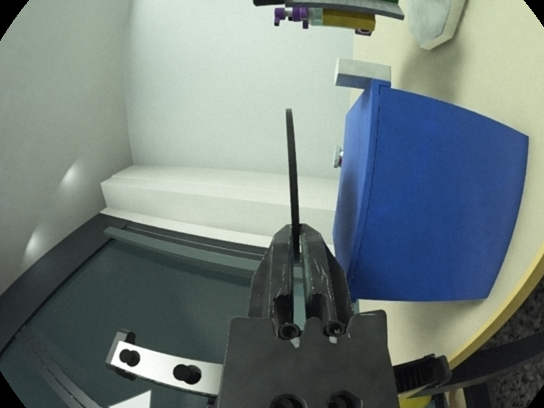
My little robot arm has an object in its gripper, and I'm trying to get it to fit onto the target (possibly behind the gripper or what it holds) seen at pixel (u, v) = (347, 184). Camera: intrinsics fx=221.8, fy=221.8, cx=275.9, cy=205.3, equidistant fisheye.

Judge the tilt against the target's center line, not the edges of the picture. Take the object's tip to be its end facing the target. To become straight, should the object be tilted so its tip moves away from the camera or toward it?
It should be tilted so its tip moves toward the camera.
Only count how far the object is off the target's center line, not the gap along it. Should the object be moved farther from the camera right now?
Yes
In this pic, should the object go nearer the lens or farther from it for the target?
Farther
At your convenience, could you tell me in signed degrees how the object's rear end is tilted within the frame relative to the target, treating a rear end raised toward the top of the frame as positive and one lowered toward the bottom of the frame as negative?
-9°
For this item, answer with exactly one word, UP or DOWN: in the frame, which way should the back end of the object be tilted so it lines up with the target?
UP
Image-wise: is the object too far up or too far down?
Too far down
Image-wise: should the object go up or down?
Up
